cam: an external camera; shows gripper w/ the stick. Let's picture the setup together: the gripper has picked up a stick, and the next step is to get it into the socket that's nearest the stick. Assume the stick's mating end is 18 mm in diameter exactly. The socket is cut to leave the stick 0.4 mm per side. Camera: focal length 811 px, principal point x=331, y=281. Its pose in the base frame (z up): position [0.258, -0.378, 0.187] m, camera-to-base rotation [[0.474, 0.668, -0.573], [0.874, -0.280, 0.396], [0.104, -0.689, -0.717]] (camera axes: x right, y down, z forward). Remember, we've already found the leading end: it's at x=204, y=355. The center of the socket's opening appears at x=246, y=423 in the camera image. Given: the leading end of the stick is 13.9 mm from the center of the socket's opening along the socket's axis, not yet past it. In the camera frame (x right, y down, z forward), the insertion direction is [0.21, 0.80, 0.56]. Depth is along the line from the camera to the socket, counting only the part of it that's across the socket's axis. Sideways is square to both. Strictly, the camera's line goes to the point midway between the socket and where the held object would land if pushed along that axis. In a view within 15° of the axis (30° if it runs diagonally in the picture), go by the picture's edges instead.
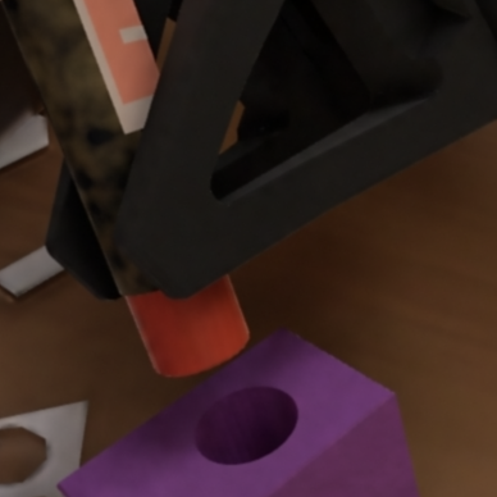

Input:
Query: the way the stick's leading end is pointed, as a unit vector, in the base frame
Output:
[0.59, 0.12, -0.80]
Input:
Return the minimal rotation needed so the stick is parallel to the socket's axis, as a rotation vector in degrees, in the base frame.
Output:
[2, 17, 4]
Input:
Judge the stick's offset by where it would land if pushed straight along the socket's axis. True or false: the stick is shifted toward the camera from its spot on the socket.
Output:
False
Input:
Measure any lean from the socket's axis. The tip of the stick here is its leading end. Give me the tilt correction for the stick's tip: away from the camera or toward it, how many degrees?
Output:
Away from the camera, 18°
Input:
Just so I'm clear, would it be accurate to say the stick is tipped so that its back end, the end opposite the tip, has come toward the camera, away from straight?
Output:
No
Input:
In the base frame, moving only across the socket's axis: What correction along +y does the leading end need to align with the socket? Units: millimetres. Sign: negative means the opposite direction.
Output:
2
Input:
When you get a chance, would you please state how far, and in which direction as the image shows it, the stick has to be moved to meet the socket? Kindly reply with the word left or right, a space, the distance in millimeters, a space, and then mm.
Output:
right 2 mm
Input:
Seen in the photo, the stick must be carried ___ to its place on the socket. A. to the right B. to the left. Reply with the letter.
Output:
A
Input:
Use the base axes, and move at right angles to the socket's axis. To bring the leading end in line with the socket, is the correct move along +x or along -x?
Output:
+x
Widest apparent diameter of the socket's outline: 108 px
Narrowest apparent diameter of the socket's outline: 71 px
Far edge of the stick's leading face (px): x=198, y=341
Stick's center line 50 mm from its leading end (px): x=91, y=64
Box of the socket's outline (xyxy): [194, 386, 298, 464]
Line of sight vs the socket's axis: 49 deg
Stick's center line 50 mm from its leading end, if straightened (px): x=92, y=77
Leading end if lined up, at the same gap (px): x=223, y=364
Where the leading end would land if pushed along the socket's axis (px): x=227, y=413
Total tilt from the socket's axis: 18 deg
